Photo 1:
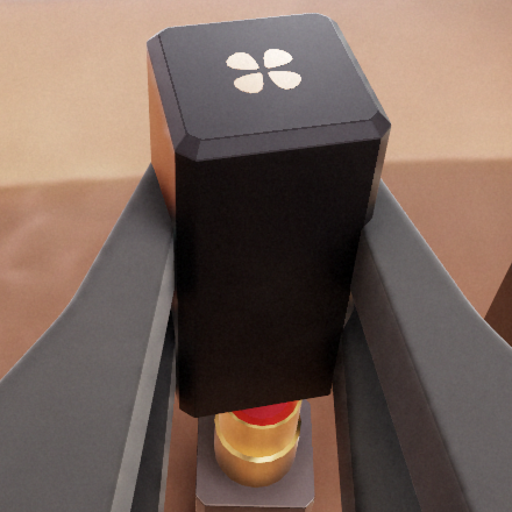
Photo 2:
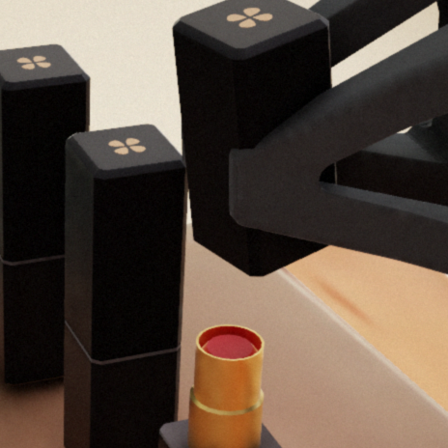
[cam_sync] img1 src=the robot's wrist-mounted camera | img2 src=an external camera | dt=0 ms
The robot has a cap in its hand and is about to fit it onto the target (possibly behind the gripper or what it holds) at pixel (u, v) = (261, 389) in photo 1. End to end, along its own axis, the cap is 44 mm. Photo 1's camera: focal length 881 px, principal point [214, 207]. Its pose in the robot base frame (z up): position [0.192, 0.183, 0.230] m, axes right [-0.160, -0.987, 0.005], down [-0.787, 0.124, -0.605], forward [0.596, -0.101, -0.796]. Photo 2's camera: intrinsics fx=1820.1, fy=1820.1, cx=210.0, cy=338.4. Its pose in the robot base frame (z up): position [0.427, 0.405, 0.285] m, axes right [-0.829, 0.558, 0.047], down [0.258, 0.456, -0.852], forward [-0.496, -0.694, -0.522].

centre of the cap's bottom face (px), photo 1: [244, 340]
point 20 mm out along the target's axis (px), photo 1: [268, 326]
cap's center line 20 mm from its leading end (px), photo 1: [251, 237]
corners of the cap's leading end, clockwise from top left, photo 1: [155, 292], [298, 271], [342, 392], [181, 420]
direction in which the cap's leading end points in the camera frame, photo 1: [-0.02, 0.71, 0.71]
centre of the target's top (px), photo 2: [230, 342]
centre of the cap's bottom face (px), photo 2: [266, 237]
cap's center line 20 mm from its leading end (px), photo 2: [258, 141]
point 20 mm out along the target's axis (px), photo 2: [235, 250]
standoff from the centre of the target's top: 23.9 mm
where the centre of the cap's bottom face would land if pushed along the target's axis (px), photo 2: [258, 347]
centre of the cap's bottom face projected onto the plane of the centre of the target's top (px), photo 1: [239, 415]

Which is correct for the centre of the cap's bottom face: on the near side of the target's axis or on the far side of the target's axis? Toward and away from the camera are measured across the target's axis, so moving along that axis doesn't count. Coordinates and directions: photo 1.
near side

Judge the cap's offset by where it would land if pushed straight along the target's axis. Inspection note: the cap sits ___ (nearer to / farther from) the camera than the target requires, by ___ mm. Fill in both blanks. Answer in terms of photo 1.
Nearer to, 4.7 mm

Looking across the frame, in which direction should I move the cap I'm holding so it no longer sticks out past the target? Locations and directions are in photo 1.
To the right.

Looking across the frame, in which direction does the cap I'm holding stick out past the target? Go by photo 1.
To the left.

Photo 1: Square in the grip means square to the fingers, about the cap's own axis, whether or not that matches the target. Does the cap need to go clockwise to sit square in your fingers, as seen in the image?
Yes

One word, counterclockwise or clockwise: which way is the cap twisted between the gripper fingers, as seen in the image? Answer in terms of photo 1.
counterclockwise

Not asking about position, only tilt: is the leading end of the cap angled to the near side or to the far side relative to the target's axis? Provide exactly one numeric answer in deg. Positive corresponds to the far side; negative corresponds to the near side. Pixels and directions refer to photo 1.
-7.8
